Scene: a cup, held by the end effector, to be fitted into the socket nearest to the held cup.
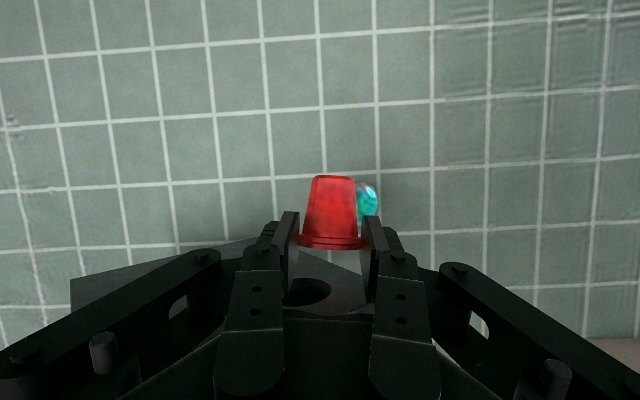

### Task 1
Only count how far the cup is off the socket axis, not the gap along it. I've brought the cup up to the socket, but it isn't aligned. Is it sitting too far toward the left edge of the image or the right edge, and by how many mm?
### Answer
The right edge, 15.5 mm
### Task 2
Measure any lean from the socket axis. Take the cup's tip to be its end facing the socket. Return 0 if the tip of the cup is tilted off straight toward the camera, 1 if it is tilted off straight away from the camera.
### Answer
0
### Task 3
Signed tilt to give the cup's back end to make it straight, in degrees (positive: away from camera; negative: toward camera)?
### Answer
-11°
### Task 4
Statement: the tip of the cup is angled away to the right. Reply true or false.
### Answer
false
